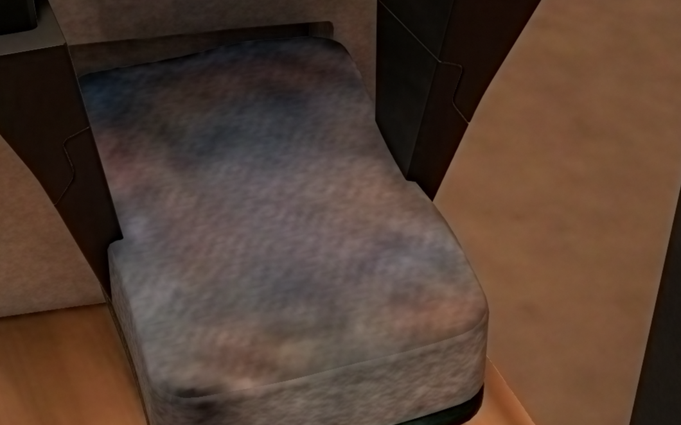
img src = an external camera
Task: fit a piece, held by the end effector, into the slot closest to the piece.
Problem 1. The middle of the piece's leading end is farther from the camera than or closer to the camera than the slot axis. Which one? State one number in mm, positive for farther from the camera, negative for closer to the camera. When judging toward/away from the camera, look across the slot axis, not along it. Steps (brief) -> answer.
Leading end at x=201, y=93, slot at x=196, y=83
Gap along the axis ≈ 4.8 mm
Pushed straight in, it lands at x=196, y=83
Its miss has a component of 0.2 px closer to the camera
Scale that way ≈ 3.53 px/mm
Offset = 0.2 / 3.53 = 0.1 mm
Answer: -0.1

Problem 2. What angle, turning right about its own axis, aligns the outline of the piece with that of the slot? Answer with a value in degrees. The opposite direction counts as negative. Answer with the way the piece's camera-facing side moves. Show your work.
Across its leading end, its midline runs from x=91, y=113 to x=307, y=74
Matched to the slot, that would run from x=90, y=106 to x=307, y=81
So it's rolled about 5° left
Answer: +5

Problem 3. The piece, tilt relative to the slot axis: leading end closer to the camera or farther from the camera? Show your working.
Leading end at x=201, y=93
50 mm back along its center line: x=257, y=222
If it were straight, that would be at x=255, y=214
The difference has a component of 9.1 px farther from the camera
At about 3.69 px/mm, that's 9.1 / 3.69 = 2.5 mm
Its tail end leans asin(2.5 / 50) = 3° that way, so its leading end points closer to the camera
Answer: Closer

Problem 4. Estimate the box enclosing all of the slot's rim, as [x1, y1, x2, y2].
[51, 19, 334, 149]

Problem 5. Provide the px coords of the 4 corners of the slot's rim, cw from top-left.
x=51, y=45, x=334, y=19, x=328, y=118, x=56, y=149

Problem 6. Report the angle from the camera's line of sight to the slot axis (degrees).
33 degrees

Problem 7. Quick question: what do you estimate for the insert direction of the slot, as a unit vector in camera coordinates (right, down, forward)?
[-0.32, -0.55, 0.77]
